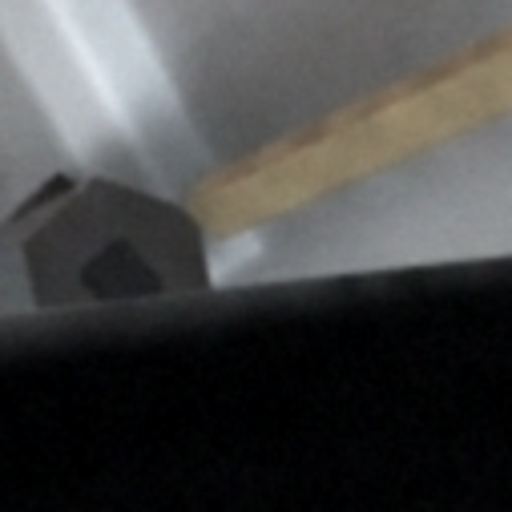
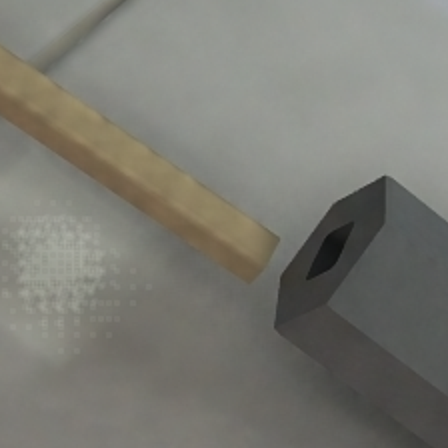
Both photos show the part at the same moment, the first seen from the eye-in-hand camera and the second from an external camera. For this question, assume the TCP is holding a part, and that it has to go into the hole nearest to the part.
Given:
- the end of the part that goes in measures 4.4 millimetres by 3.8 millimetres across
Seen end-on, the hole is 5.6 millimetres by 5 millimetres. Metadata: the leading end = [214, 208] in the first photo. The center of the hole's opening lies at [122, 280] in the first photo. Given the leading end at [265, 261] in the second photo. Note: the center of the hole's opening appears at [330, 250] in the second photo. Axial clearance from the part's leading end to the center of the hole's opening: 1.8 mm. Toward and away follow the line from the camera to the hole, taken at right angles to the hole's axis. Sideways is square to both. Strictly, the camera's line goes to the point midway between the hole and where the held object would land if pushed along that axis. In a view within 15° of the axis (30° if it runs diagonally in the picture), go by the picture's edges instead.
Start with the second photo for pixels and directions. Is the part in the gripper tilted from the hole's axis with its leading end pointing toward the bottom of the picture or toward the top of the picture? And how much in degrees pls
3 deg up

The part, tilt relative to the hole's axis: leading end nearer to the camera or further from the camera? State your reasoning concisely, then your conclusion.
If it were straight, the part would be seen about 73° from end-on
It's seen about 82° from end-on
Its tail end leans 82 - 73 = 9° further from the camera, so its leading end points nearer to the camera
Answer: nearer

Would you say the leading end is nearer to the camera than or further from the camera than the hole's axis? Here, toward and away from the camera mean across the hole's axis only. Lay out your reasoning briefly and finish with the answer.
The second photo: leading end at [265, 261], hole at [330, 250]
The first photo: leading end at [214, 208], hole at [122, 280]
Let g be the gap along the axis, d the offset away from the second photo's camera, and s the offset downward in the second photo
s ≈ 4.3 mm
In the second photo it looks 4.2 mm out along the axis: 0.95 g + 0.32 d - 0.01 s = 4.2
In the first photo it looks 8.9 mm out along the axis: 0.35 g + 0.91 d + 0.22 s = 8.9
Solving: g = 1.7 mm, d = 8.1 mm
Answer: further

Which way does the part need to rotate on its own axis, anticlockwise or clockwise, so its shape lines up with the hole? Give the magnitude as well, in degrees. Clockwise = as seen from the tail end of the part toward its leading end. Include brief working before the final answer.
Across its leading end, its midline runs from [256, 277] to [273, 245]
Matched to the hole, that would run from [254, 279] to [274, 243]
So it's rolled about 9° anticlockwise
Answer: 9 deg clockwise

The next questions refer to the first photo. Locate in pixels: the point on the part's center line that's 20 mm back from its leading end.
[348, 145]

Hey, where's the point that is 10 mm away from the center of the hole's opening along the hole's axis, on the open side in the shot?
[166, 261]

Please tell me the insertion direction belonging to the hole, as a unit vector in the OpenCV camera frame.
[-0.45, 0.19, 0.87]

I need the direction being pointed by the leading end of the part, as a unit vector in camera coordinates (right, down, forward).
[-0.57, 0.25, 0.78]

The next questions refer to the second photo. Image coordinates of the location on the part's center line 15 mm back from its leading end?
[132, 170]

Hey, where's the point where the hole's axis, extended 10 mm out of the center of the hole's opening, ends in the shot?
[243, 184]

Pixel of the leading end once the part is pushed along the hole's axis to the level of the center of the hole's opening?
[279, 272]

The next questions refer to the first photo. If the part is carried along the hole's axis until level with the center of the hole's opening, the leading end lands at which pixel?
[206, 212]

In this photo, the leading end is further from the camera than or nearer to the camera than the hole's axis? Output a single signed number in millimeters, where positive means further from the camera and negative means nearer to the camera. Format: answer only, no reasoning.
+8.9
